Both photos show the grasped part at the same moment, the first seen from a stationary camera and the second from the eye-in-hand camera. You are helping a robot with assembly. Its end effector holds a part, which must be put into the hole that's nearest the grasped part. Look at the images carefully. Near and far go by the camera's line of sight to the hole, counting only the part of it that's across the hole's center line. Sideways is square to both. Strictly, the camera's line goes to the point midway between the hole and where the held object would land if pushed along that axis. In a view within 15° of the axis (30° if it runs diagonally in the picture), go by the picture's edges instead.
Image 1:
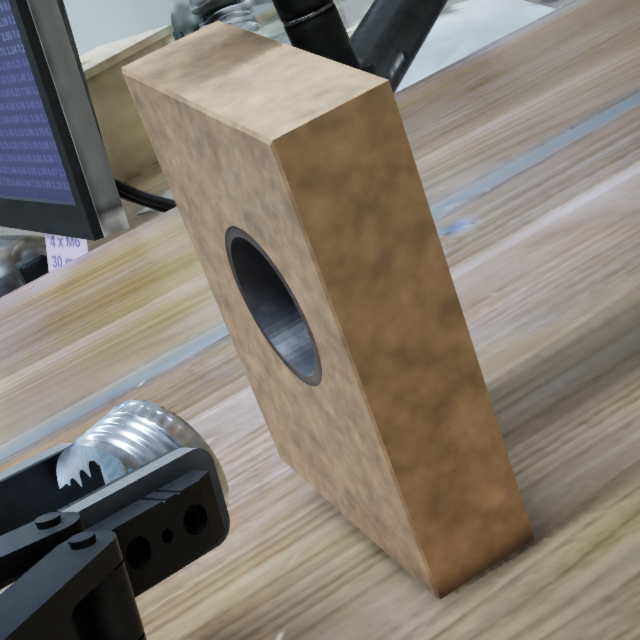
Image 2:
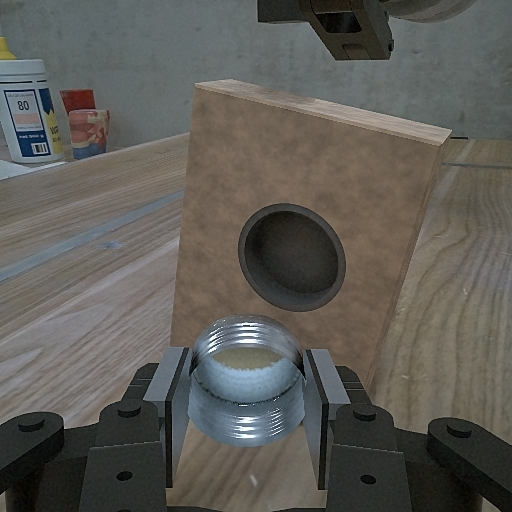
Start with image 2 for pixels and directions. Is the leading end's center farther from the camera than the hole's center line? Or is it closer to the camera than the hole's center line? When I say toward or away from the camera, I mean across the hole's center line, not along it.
farther

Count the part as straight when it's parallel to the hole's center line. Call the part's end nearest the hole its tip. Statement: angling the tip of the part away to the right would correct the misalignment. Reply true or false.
true

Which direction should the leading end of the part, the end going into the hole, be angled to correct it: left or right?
right
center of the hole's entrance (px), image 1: (272, 307)
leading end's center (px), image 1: (169, 461)
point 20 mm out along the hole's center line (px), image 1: (198, 348)
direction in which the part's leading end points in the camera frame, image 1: [0.56, -0.53, 0.64]
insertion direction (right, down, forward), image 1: [0.84, -0.47, 0.28]
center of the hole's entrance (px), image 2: (289, 259)
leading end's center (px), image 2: (247, 360)
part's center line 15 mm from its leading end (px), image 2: (246, 391)
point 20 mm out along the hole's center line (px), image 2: (266, 280)
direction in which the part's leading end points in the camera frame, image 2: [-0.01, -0.41, 0.91]
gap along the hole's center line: 37.5 mm
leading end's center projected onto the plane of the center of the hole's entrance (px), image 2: (291, 309)
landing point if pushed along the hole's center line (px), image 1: (307, 381)

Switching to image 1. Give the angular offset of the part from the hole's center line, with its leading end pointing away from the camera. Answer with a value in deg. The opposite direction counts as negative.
24
